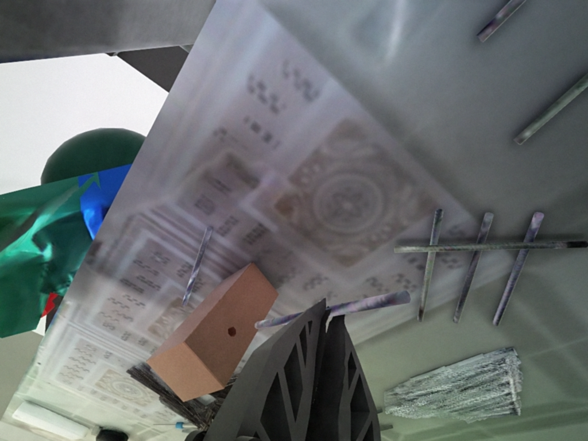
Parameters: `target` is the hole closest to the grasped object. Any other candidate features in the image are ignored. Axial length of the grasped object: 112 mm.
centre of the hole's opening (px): (232, 331)
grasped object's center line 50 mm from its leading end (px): (303, 316)
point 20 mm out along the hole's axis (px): (251, 322)
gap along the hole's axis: 21.5 mm
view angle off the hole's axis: 41°
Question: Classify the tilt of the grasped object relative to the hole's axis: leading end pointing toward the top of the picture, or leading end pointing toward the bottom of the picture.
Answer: up
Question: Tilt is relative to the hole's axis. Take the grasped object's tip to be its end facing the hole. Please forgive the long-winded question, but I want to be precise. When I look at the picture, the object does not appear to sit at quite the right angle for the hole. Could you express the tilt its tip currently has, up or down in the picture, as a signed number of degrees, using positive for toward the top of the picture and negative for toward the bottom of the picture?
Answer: +6°
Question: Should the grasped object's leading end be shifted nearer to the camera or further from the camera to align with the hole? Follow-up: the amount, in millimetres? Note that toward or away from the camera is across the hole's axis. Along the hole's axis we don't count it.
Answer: nearer, 2.8 mm
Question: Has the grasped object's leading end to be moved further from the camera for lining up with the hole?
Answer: no
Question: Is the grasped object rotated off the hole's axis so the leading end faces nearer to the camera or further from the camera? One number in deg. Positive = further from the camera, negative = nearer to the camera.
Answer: 18
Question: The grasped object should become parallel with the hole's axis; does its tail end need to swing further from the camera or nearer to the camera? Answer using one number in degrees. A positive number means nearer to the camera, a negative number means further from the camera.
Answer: -18
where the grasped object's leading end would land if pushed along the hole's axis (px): (236, 335)
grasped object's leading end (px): (257, 325)
